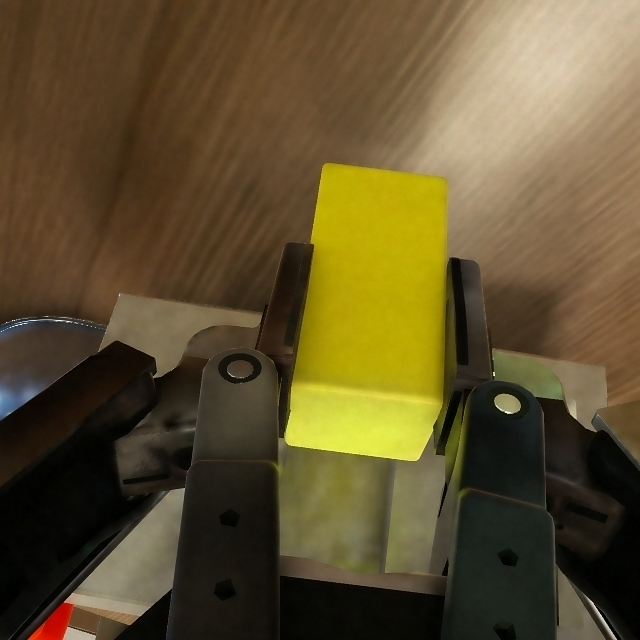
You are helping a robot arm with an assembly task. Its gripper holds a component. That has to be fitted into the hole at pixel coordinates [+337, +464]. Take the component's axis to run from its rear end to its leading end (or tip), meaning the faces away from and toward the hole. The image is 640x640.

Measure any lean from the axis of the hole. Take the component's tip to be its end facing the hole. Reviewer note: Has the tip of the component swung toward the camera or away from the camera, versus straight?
The tip has swung 4° toward the camera.

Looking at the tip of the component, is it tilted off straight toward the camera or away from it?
Toward

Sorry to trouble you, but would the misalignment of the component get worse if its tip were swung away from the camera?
No

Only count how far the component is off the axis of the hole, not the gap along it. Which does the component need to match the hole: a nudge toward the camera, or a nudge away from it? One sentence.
It needs a nudge toward the camera.

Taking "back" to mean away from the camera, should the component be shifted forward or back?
forward

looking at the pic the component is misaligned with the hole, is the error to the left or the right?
to the right

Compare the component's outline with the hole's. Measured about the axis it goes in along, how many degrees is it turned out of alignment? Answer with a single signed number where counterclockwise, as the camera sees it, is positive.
+3 degrees

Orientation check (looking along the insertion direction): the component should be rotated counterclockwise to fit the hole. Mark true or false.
False
